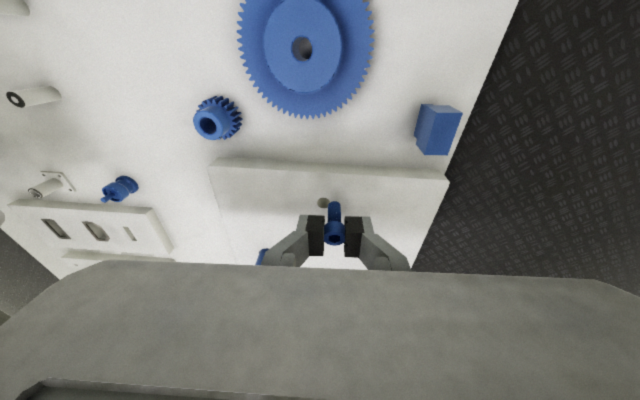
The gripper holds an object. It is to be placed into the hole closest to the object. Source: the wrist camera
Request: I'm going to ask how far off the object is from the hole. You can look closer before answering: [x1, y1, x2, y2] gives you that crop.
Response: [270, 160, 370, 260]
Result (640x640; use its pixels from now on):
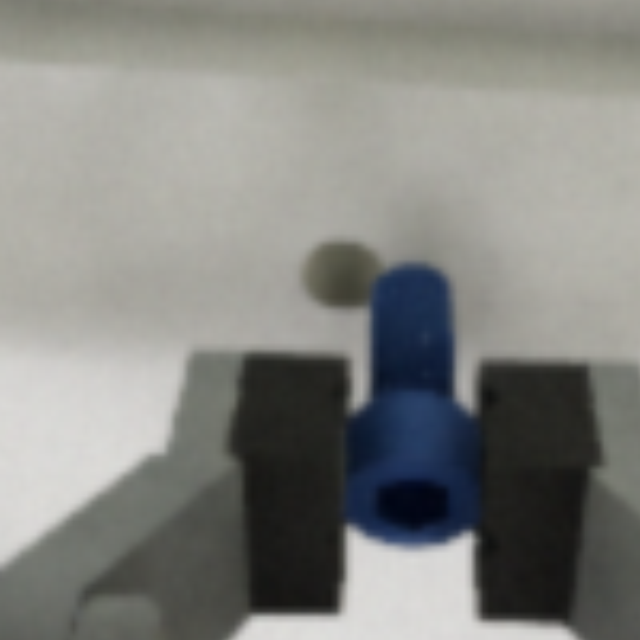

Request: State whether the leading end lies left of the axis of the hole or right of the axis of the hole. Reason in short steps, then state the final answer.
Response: Leading end at [411, 290], hole at [343, 276]
Gap along the axis ≈ 4.8 mm
Pushed straight in, it lands at [411, 262]
Its miss has a component of 67.9 px right
Scale that way ≈ 9.52 px/mm
Offset = 67.9 / 9.52 = 7.1 mm
Answer: right

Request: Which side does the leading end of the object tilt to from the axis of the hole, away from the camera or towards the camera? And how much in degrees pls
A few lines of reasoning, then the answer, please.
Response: Leading end at [411, 290]
20 mm back along its center line: [411, 437]
If it were straight, that would be at [409, 424]
The difference has a component of 13.4 px away from the camera
At about 8.14 px/mm, that's 13.4 / 8.14 = 1.6 mm
Its rear end leans asin(1.6 / 20) = 5° that way, so its leading end points towards the camera
Answer: towards, 5°

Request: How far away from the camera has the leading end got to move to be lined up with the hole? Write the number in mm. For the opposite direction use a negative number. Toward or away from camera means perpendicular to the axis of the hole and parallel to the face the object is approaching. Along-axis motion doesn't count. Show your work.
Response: Leading end at [411, 290], hole at [343, 276]
Gap along the axis ≈ 4.8 mm
Pushed straight in, it lands at [411, 262]
Its miss has a component of 17.3 px towards the camera
Scale that way ≈ 7.64 px/mm
Offset = 17.3 / 7.64 = 2.3 mm
Answer: +2.3
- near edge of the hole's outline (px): [344, 241]
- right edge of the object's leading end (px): [452, 291]
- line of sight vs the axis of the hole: 37°
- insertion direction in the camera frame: [0.06, -0.59, 0.81]
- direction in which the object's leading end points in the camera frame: [0.05, -0.65, 0.76]
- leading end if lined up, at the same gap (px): [340, 304]
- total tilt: 5°
